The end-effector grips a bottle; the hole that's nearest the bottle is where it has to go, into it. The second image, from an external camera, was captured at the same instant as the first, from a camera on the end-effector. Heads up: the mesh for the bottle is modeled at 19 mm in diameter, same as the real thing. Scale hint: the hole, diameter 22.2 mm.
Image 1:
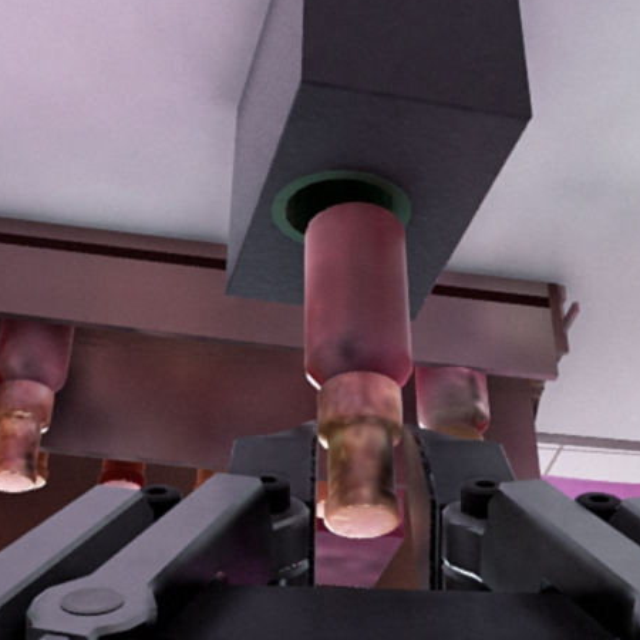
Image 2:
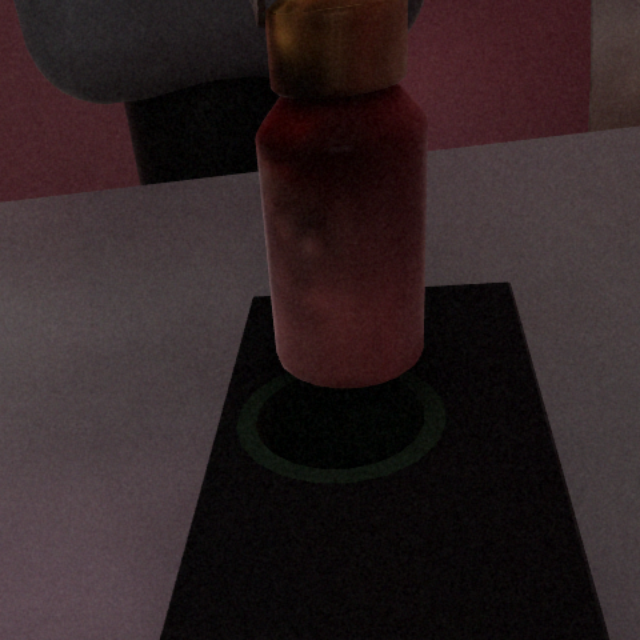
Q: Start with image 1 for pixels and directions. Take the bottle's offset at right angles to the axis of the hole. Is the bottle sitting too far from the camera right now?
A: No
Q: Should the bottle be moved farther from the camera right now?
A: Yes
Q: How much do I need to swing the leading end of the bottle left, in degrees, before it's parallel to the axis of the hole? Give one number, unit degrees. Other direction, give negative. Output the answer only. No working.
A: -1
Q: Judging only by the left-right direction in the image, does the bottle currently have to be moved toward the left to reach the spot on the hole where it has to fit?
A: Yes
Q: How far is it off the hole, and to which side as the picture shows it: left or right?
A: 2.6 mm to the right
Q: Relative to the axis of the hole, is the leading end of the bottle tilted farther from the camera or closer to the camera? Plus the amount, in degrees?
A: 1° farther
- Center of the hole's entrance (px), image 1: (341, 212)
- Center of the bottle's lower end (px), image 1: (354, 227)
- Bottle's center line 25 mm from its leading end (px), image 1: (358, 343)
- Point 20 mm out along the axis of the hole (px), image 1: (341, 301)
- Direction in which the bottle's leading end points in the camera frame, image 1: [-0.01, -0.74, 0.67]
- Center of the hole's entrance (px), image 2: (338, 416)
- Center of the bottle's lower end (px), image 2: (349, 358)
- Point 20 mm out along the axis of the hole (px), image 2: (329, 279)
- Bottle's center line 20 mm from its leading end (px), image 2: (343, 212)
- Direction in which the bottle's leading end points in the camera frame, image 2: [0.14, 0.82, 0.55]
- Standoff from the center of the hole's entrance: 6.2 mm
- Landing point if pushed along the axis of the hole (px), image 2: (351, 397)
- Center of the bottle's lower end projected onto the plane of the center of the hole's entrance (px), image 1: (354, 200)
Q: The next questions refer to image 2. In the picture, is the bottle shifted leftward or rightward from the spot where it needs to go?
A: It's shifted rightward.
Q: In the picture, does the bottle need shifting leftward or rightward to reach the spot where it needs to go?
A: It needs shifting leftward.
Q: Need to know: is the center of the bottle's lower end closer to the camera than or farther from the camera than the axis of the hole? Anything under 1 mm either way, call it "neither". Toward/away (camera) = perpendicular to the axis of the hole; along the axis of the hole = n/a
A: Farther
